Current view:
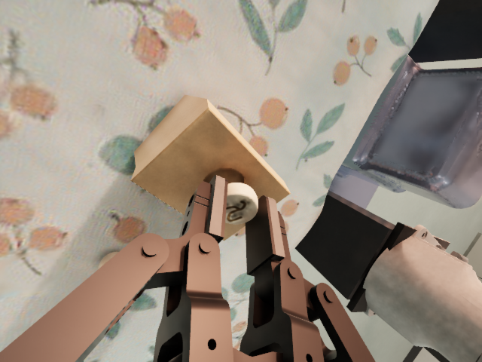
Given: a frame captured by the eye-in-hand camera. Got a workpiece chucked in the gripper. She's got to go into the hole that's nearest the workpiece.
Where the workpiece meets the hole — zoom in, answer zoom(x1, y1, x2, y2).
zoom(190, 150, 300, 260)
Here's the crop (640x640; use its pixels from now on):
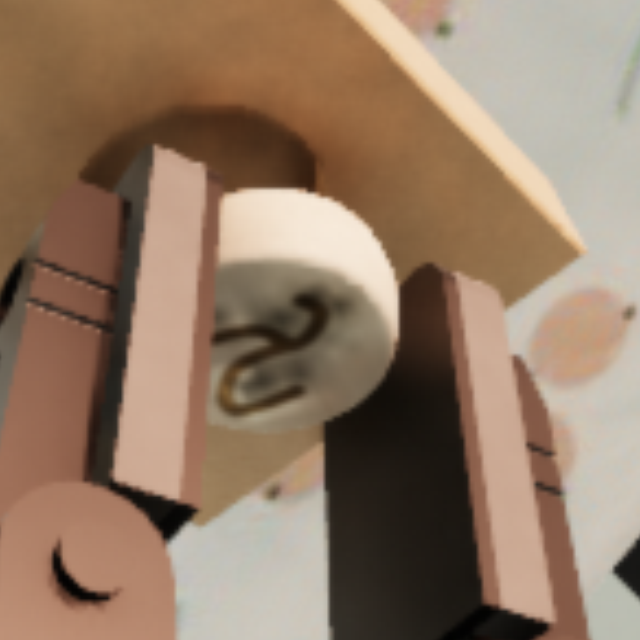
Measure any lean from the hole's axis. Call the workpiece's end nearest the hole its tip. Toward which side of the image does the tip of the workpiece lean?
Right
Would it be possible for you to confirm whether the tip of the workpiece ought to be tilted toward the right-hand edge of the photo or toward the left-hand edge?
It ought to be tilted toward the left-hand edge.
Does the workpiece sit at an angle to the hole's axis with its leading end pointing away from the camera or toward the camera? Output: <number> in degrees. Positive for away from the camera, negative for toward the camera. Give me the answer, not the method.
-1
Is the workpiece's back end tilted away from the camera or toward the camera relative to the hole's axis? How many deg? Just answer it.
Away, 1 degree
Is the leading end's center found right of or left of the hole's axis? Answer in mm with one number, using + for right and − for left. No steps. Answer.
5
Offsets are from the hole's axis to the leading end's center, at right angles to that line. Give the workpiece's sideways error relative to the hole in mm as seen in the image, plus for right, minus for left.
+5 mm
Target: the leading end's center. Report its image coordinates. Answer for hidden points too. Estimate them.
[267, 278]
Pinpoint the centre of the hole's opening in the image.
[200, 213]
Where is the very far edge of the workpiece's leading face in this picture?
[284, 363]
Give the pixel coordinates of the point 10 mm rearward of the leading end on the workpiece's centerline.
[271, 350]
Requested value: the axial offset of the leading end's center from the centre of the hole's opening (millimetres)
12 mm
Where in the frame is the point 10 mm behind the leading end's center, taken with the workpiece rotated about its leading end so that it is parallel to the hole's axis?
[284, 346]
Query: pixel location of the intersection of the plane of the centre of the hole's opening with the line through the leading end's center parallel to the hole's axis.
[250, 204]
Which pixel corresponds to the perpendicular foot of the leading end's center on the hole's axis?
[214, 287]
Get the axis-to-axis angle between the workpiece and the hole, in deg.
7 degrees
